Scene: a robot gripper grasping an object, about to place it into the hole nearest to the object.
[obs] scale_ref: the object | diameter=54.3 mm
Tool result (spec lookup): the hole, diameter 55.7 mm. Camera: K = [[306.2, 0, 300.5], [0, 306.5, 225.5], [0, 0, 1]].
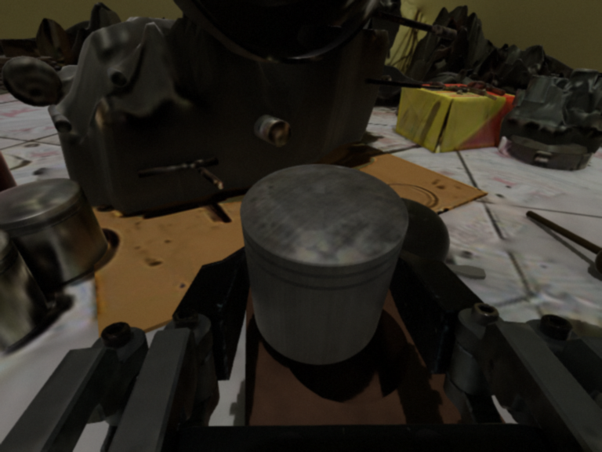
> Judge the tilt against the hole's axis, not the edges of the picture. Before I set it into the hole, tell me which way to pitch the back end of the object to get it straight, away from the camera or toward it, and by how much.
Away from the camera by 8°
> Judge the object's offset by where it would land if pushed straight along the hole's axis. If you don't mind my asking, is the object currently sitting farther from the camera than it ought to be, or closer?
farther
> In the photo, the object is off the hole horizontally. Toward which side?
The left side
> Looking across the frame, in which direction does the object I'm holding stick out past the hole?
To the left.
